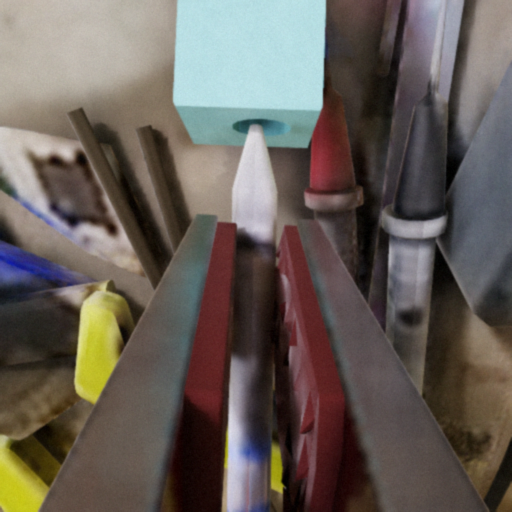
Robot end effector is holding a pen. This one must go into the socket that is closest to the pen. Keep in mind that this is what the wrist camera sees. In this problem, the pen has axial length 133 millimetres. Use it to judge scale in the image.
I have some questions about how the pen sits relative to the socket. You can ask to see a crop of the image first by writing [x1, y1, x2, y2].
[90, 20, 350, 280]
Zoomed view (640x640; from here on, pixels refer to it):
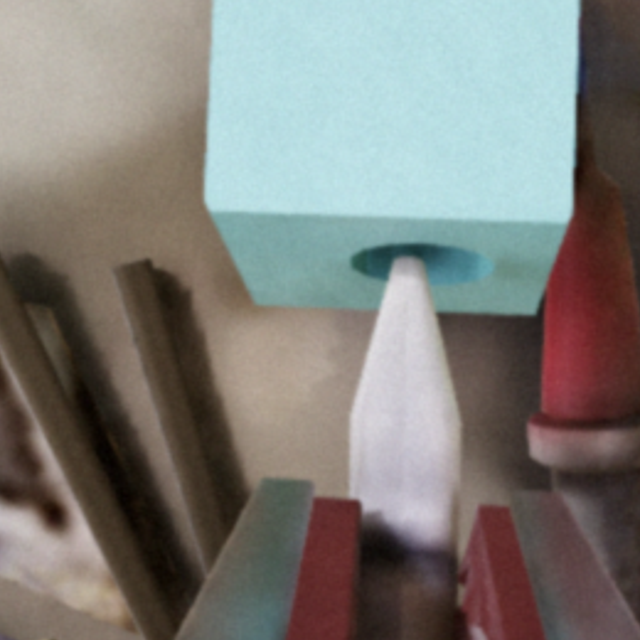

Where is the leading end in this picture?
(409, 257)

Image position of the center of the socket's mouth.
(422, 265)

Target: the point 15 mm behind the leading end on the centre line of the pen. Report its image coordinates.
(404, 487)

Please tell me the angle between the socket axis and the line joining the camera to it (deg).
73

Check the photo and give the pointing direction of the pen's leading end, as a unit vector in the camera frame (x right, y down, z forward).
[0.02, -1.00, -0.06]

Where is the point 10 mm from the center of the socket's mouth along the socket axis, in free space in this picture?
(416, 412)

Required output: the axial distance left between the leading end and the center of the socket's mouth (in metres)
0.000

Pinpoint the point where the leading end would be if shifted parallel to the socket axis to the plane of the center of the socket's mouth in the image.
(409, 251)

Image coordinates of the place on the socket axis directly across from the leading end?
(421, 271)

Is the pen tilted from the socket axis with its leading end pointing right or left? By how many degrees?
1° left

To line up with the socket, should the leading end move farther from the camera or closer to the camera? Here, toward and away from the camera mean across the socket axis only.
farther

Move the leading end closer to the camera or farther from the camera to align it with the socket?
farther

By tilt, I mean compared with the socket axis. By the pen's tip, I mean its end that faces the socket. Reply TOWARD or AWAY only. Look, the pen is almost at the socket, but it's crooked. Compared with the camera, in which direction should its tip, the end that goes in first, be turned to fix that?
AWAY

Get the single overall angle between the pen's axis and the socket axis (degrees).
6
